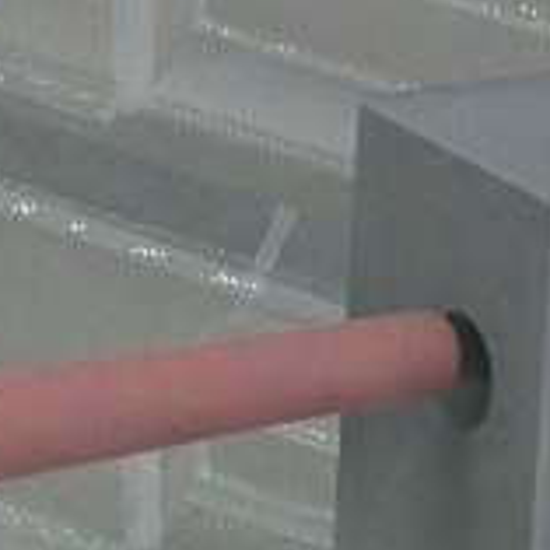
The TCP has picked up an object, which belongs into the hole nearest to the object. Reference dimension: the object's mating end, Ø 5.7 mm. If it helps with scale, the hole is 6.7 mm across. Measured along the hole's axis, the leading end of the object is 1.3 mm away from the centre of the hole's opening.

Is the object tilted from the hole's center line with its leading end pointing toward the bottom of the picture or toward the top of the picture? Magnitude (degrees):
up, 1°
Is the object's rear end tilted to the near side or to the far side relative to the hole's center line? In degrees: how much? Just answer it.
near side, 3°
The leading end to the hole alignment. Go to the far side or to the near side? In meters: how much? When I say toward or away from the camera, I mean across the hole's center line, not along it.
far side, 0.0008 m
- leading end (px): (443, 349)
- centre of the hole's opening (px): (460, 371)
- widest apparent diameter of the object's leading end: 84 px
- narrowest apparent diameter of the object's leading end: 48 px
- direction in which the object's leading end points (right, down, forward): [0.85, -0.16, 0.50]
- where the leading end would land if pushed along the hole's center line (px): (463, 346)
